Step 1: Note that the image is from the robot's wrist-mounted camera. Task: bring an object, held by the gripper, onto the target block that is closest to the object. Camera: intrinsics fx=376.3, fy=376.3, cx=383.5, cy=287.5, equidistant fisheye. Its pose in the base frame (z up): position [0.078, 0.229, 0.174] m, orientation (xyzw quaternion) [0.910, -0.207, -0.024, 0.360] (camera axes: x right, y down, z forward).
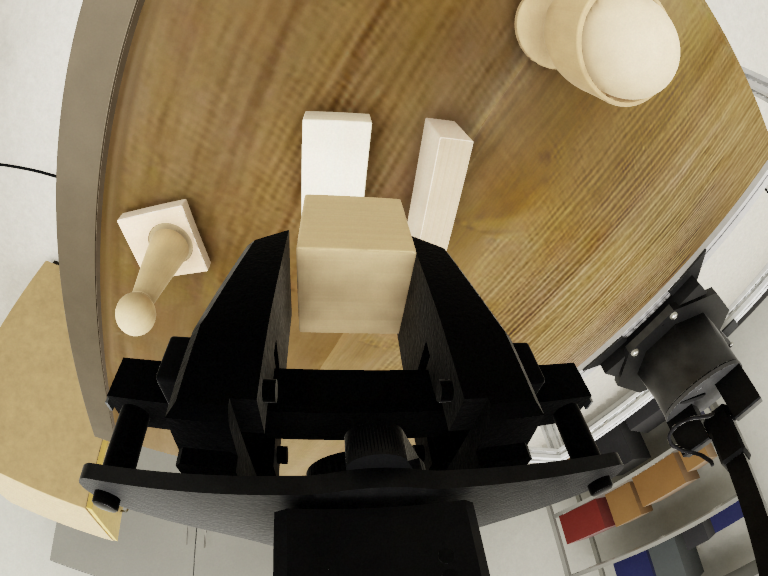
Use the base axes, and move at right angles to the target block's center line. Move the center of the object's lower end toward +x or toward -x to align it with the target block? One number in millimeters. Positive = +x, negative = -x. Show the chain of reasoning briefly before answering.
Move to the right ≈ -5.6 mm, along [0.90, -0.44, 0.00]
Move further from the camera ≈ 11.3 mm, along [-0.44, -0.90, 0.00]
x: -5.6 × 0.9 + 11.3 × -0.44 = -10.0 mm
Answer: -10.0

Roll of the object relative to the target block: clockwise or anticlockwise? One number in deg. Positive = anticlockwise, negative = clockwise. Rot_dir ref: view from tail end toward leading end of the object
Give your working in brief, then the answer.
Across its leading end, its midline runs from (304, 234) to (394, 237)
Matched to the target block, that would run from (304, 234) to (394, 237)
So it's rolled about 0°
Answer: 0

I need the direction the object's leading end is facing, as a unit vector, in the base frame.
[0.00, -0.02, -1.00]

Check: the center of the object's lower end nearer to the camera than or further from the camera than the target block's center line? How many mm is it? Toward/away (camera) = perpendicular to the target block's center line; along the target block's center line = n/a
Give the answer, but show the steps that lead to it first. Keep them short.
Leading end at (349, 235), target block at (333, 182)
Gap along the axis ≈ 62.2 mm
Pushed straight on, it lands at (345, 159)
Its miss has a component of 22.5 px nearer to the camera
Scale that way ≈ 1.98 px/mm
Offset = 22.5 / 1.98 = 11.4 mm
Answer: 11.4 mm nearer

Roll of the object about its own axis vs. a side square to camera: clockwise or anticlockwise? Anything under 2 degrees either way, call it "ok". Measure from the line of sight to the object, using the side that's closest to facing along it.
Clockwise

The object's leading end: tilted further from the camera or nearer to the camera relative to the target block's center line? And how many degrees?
1 degree further

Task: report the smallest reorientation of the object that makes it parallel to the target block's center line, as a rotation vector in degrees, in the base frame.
[1, 0, 0]

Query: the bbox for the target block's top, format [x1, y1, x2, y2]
[301, 119, 372, 236]

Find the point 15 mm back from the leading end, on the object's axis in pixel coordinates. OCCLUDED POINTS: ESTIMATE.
(351, 265)

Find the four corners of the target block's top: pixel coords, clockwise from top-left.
(302, 119), (372, 122), (360, 236), (301, 235)

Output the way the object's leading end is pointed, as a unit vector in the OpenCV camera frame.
[-0.10, -0.65, 0.75]
